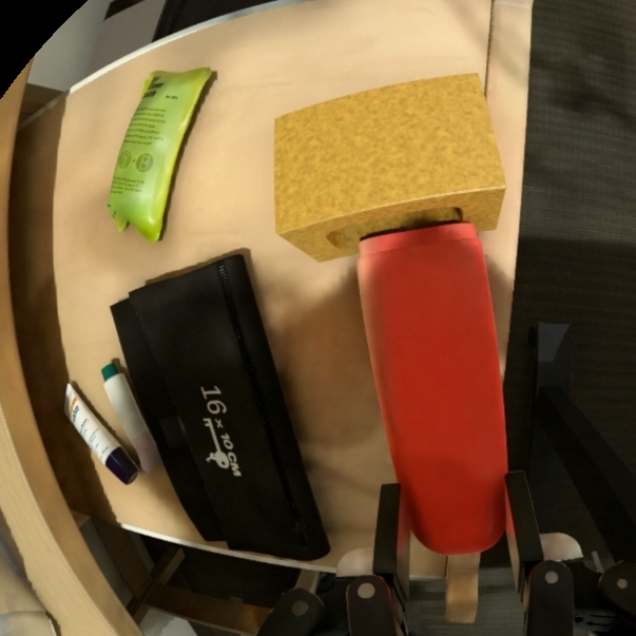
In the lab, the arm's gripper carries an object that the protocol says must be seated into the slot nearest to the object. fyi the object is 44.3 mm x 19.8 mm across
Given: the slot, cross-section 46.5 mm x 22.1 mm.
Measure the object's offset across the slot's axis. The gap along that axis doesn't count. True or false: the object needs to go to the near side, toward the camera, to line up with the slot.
True
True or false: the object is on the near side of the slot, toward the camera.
False
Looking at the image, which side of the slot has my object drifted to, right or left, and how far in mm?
Right, 7.0 mm
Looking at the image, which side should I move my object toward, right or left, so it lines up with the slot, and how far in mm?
Left, 7.0 mm
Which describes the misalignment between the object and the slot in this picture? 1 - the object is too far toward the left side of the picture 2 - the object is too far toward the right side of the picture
2
